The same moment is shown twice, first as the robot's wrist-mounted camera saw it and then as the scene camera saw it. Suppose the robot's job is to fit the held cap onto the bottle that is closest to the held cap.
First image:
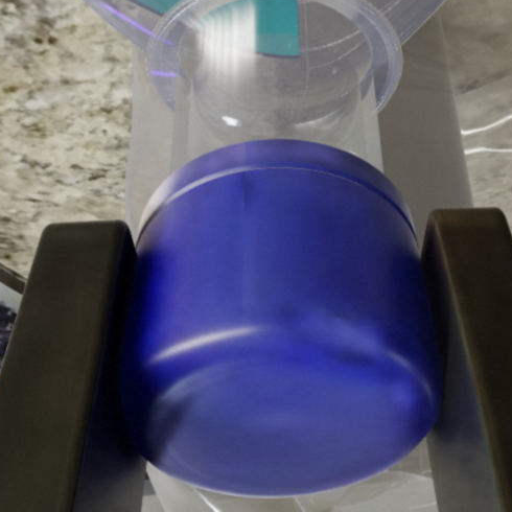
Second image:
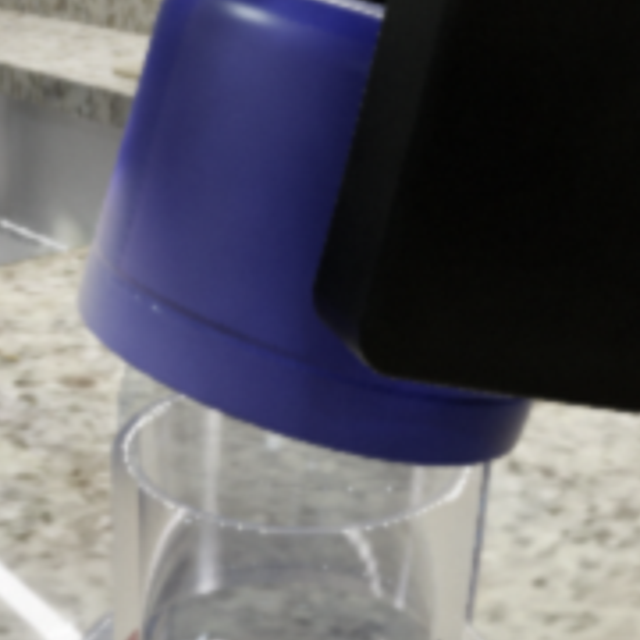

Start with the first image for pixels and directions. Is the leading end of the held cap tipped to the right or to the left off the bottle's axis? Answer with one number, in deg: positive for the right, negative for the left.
0
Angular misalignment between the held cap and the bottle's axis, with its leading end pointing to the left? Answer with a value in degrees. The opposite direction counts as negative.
0
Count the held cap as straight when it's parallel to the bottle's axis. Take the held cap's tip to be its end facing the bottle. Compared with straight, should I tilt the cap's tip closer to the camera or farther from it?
Closer to the camera.
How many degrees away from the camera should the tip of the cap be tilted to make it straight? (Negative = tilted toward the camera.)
-17°
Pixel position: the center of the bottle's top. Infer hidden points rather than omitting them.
[278, 200]
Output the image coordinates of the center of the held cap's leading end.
[278, 246]
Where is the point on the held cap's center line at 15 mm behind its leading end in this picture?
[280, 356]
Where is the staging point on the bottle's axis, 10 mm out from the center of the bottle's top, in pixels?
[279, 277]
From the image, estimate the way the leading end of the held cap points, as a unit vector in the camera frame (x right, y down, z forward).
[-0.07, -0.68, 0.73]
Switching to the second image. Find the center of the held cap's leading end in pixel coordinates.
[299, 363]
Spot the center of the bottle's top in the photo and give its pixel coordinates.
[298, 447]
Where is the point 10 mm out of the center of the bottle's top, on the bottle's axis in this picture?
[302, 306]
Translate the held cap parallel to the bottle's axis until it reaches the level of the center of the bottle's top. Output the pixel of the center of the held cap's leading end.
[296, 447]
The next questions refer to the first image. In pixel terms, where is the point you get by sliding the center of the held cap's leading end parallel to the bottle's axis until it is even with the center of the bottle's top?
[277, 200]
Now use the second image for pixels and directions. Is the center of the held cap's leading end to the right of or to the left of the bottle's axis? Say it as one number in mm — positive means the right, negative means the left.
-0.1
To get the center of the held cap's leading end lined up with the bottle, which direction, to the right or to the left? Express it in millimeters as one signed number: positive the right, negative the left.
0.1
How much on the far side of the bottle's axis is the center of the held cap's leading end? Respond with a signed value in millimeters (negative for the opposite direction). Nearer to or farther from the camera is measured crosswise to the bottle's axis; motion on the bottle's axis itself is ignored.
0.0
